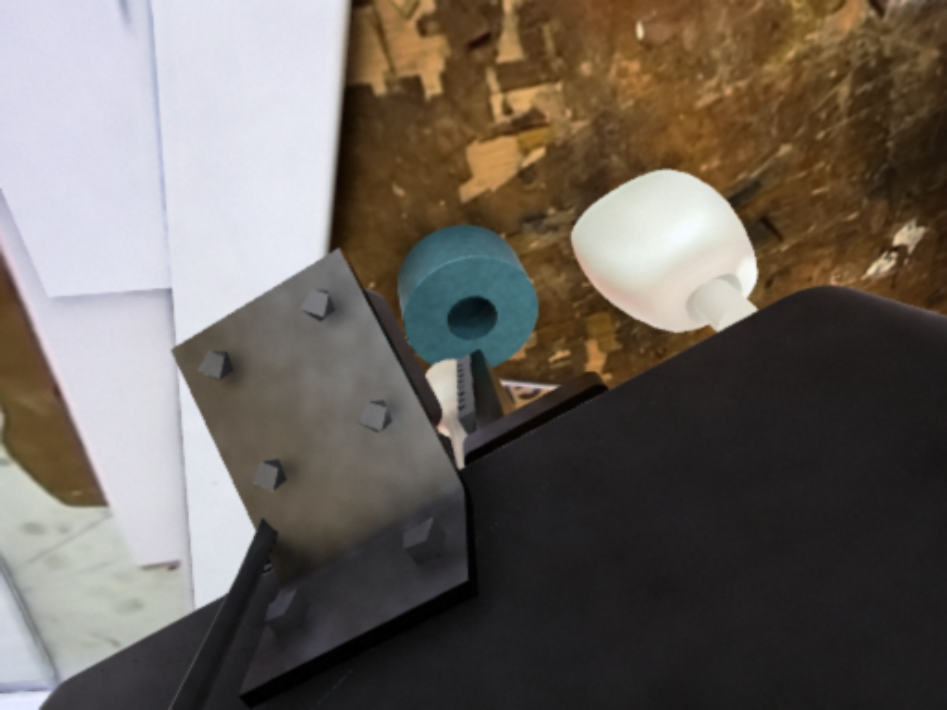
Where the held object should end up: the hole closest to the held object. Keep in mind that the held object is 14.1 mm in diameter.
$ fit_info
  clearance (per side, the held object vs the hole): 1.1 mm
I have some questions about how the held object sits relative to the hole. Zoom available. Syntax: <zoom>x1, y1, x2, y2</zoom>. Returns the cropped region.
<zoom>340, 290, 550, 500</zoom>
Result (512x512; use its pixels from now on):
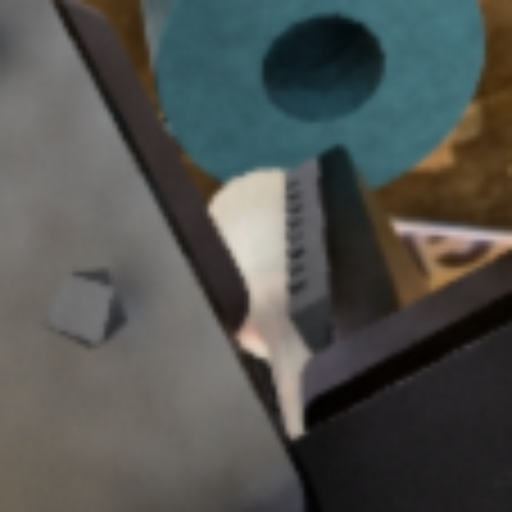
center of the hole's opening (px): (323, 69)
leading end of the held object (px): (266, 220)
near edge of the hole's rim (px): (308, 17)
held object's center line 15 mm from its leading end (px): (285, 302)
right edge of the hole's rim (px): (383, 51)
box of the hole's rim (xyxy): [261, 15, 384, 121]
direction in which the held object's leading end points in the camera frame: [-0.17, -0.56, 0.81]
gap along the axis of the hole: 29 mm
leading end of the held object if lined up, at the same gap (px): (368, 199)
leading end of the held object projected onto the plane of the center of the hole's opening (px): (232, 87)
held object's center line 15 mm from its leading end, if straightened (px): (287, 304)
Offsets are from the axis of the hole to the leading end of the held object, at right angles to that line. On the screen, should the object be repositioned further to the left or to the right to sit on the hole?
It should be repositioned further to the right.
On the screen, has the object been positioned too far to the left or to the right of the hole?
It has been positioned too far to the left.
